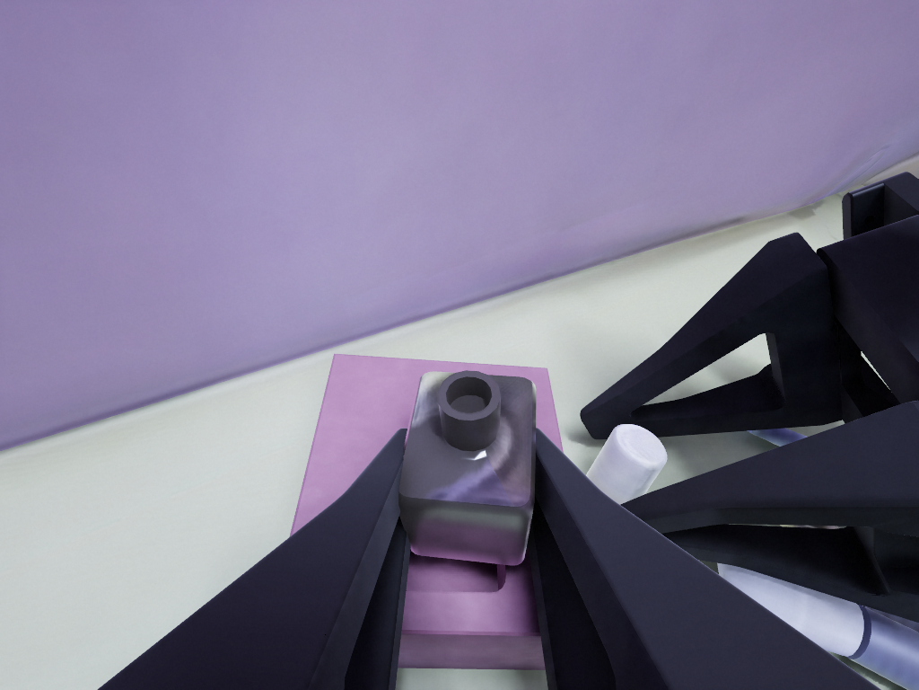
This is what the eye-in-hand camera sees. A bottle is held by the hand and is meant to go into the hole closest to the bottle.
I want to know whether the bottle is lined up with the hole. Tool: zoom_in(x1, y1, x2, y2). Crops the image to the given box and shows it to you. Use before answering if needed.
zoom_in(270, 240, 640, 610)
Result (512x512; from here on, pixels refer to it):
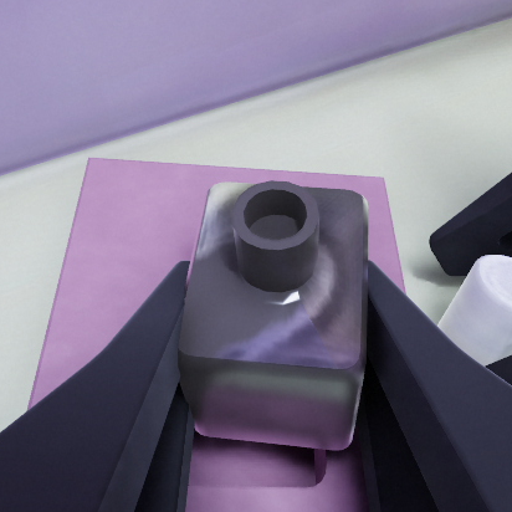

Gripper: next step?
Tilt the bottle's rear end 6° to the right and 4° away from the viewer, pivoting on its lower end. Turn it 7° anticlockwise, as seen from its rear end. Move the bottle 0.70 cm to the left and 0.45 cm toward the viewer. Then guide it straight in.

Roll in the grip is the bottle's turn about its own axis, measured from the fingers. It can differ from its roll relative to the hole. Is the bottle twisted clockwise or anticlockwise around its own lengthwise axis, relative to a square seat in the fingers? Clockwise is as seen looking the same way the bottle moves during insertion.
Clockwise
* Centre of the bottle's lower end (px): (280, 354)
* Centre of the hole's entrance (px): (235, 377)
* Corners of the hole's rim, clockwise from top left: (157, 285), (314, 293), (329, 489), (134, 484)
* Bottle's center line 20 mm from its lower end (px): (282, 296)
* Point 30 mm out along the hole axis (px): (251, 280)
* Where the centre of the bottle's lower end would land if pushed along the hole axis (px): (278, 363)
